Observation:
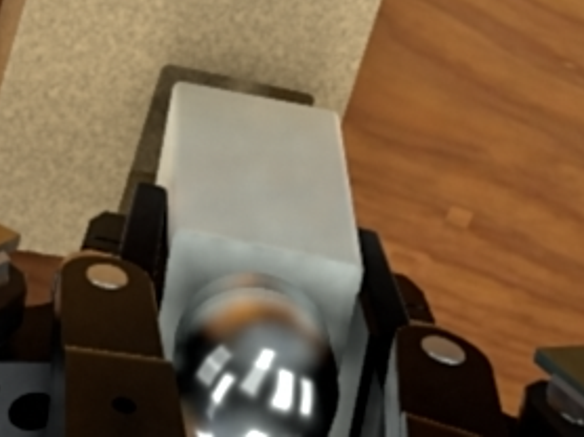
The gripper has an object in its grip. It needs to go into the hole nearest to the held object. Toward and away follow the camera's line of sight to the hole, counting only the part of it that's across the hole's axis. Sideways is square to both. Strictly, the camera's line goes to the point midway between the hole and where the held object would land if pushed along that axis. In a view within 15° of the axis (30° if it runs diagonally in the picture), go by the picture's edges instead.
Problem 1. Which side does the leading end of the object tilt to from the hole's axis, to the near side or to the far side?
far side
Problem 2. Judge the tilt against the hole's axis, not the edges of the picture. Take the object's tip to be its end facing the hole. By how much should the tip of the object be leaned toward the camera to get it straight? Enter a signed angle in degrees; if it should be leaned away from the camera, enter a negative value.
13°
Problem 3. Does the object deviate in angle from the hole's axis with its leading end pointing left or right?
right
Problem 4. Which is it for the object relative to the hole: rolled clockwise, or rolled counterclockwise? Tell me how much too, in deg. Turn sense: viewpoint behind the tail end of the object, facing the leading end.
counterclockwise, 7 deg
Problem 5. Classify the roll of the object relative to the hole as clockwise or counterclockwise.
counterclockwise
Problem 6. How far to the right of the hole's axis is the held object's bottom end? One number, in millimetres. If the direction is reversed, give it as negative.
2.9
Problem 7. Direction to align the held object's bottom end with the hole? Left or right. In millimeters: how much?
left, 2.9 mm
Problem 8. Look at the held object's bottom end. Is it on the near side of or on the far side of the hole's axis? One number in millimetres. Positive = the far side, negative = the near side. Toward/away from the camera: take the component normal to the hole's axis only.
-0.9
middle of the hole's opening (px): [217, 156]
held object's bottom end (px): [241, 174]
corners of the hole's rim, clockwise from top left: [163, 62], [316, 95], [267, 244], [115, 218]
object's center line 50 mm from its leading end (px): [249, 300]
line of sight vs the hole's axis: 32 deg
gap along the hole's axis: 12.4 mm
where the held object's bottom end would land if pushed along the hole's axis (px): [226, 146]
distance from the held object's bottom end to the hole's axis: 3.0 mm
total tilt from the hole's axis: 16 deg
